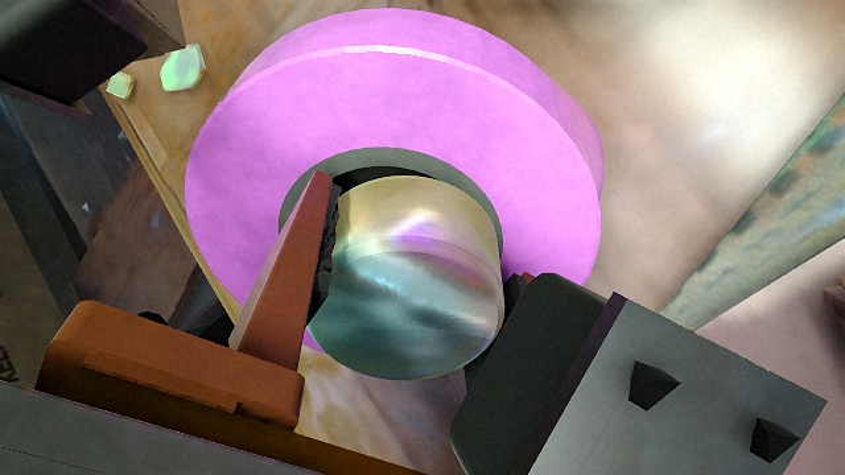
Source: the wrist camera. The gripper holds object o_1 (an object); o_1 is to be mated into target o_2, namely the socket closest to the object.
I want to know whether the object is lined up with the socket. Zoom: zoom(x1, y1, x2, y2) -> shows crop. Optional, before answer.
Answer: zoom(270, 90, 650, 470)
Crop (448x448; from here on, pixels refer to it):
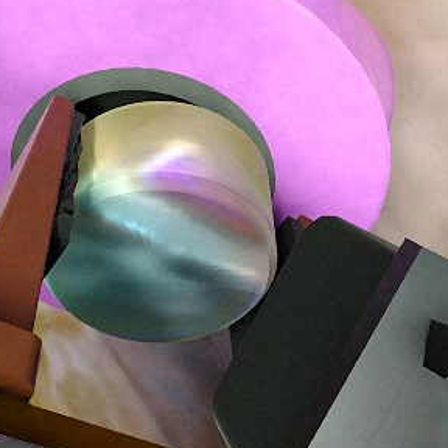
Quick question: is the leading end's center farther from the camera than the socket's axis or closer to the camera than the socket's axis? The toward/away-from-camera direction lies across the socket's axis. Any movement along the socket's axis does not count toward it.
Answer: closer
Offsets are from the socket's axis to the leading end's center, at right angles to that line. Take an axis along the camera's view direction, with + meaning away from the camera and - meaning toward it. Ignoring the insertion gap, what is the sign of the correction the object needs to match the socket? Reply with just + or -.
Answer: +
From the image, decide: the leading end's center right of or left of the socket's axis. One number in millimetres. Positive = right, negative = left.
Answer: +4.4
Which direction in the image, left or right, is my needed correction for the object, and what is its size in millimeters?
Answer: Left, 4.4 mm
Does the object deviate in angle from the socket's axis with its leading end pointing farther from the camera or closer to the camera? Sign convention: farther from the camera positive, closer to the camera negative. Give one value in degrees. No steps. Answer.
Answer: +1
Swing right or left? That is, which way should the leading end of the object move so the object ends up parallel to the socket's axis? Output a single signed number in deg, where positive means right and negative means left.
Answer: +4
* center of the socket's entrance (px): (141,185)
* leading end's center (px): (160,194)
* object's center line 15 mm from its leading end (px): (157,245)
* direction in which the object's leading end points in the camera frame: [0.01, -0.65, 0.76]
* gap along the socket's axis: 3.5 mm
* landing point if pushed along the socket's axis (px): (161,183)
